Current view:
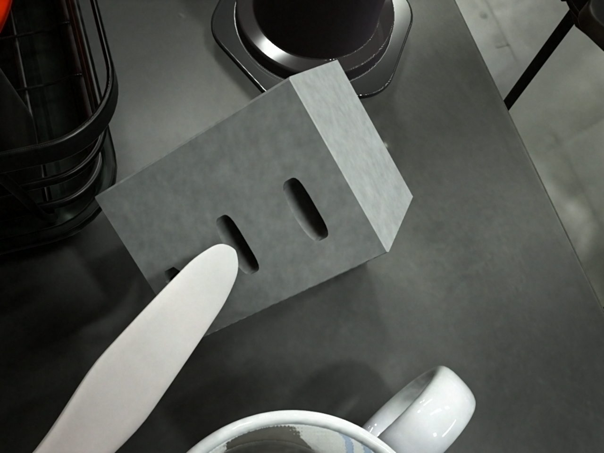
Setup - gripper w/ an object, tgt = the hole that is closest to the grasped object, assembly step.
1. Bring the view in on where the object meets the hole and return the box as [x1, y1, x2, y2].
[110, 130, 340, 360]
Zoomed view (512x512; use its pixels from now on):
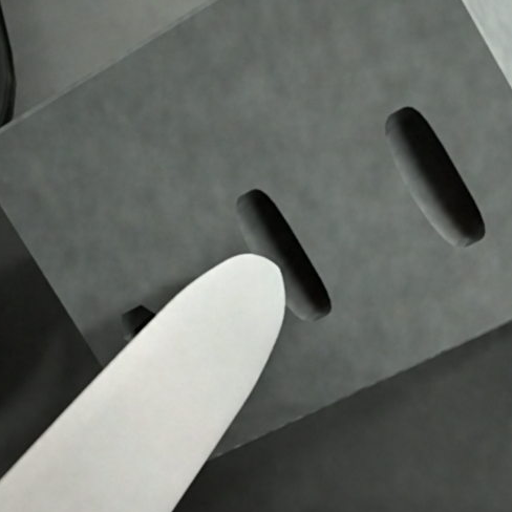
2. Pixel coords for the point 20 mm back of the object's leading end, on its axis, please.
(212, 347)
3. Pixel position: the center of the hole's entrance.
(280, 257)
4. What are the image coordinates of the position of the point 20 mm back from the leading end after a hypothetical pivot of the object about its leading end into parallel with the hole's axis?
(206, 333)
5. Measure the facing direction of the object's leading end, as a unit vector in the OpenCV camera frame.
[0.24, -0.39, 0.89]
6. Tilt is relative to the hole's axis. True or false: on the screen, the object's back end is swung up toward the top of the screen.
False
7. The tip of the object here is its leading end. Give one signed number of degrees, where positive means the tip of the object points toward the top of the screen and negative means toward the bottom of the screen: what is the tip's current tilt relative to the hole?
5
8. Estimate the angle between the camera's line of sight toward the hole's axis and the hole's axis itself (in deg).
29
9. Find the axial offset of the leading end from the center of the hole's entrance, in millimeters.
15.8
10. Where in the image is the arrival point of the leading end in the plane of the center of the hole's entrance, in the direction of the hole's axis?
(316, 229)
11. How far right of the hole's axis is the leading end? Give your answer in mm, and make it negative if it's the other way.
5.3
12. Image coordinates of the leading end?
(273, 271)
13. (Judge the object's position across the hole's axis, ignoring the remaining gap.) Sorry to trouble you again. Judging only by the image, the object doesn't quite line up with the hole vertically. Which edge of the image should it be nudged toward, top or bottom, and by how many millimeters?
Bottom, 4.4 mm
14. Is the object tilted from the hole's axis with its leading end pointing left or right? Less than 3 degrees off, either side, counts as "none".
none
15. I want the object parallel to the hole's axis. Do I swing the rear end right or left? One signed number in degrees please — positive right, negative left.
-2
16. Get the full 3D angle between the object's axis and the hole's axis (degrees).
5
